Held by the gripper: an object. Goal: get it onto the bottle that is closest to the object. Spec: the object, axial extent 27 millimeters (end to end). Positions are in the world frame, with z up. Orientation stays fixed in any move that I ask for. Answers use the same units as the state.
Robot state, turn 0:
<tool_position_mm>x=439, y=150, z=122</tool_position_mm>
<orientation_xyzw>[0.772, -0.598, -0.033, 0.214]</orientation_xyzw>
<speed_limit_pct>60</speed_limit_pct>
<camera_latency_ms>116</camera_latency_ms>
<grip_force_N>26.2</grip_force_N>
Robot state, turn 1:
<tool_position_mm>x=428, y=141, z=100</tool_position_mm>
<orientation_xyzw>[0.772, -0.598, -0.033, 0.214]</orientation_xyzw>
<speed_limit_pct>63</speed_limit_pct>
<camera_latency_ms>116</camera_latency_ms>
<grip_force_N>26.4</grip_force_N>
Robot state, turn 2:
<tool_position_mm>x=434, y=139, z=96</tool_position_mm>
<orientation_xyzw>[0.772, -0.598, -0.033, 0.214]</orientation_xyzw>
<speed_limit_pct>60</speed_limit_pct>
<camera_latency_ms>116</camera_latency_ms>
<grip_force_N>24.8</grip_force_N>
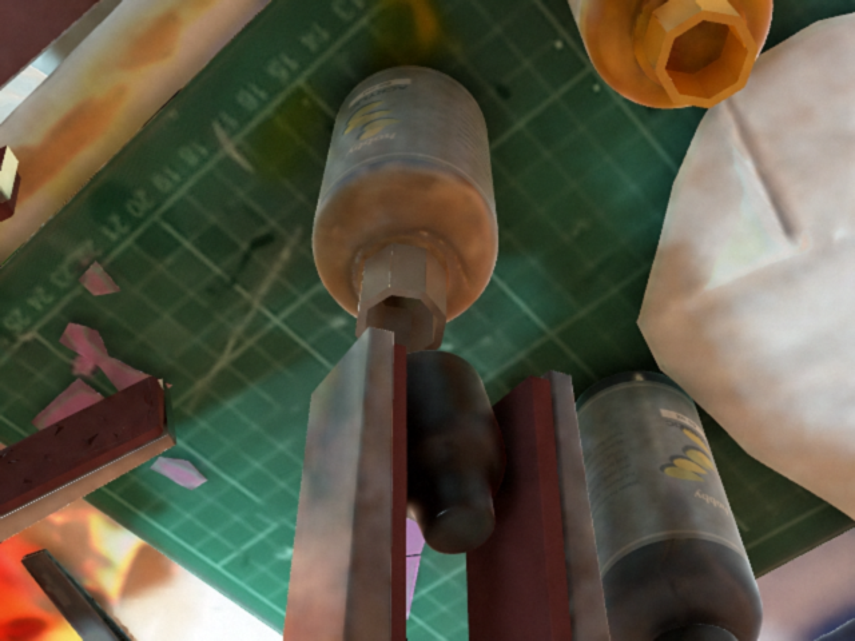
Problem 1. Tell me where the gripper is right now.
x=434, y=139, z=96
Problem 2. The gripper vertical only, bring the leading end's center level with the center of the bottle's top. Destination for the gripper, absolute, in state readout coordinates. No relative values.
x=434, y=139, z=84
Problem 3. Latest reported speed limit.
60%
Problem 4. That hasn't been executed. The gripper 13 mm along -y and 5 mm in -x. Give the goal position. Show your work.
Now at x=434, y=139, z=96
Move by x=-5, y=-13, z=0
x: 434 - 5 = 429
y: 139 - 13 = 126
z: 96 + 0 = 96
Final answer: x=429, y=126, z=96
